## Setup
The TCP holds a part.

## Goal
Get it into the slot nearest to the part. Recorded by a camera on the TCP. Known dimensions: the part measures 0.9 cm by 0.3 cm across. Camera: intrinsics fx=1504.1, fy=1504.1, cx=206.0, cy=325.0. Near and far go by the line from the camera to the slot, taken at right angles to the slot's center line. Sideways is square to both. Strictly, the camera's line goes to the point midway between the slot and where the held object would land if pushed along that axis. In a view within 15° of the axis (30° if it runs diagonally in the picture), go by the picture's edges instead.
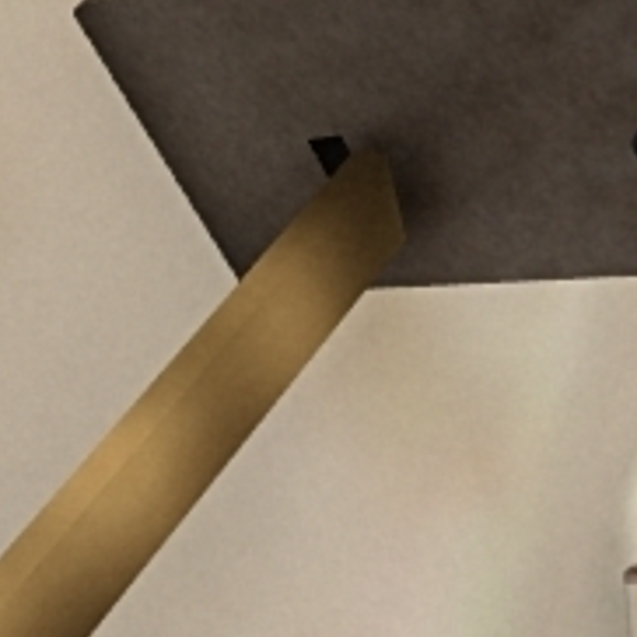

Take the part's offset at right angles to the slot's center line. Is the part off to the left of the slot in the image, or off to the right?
It's off to the right.
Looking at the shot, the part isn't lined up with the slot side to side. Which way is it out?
Right
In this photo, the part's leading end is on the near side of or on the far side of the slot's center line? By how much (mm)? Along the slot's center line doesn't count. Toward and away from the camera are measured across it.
Near side, 1.8 mm
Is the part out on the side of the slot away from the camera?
No
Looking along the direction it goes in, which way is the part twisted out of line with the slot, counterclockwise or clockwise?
It's twisted 16.0° clockwise out of line.
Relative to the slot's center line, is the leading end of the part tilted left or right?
Right
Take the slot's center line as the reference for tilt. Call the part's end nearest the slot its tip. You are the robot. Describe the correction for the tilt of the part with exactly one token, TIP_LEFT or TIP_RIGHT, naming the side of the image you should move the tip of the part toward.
TIP_LEFT
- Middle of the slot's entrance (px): (349, 183)
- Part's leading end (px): (381, 195)
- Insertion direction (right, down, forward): [0.53, -0.66, 0.54]
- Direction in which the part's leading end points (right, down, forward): [0.56, -0.64, 0.53]
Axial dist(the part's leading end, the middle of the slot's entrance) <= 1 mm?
Yes
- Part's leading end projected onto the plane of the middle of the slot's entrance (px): (383, 192)
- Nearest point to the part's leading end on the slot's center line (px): (346, 186)
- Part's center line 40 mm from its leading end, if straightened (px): (114, 548)
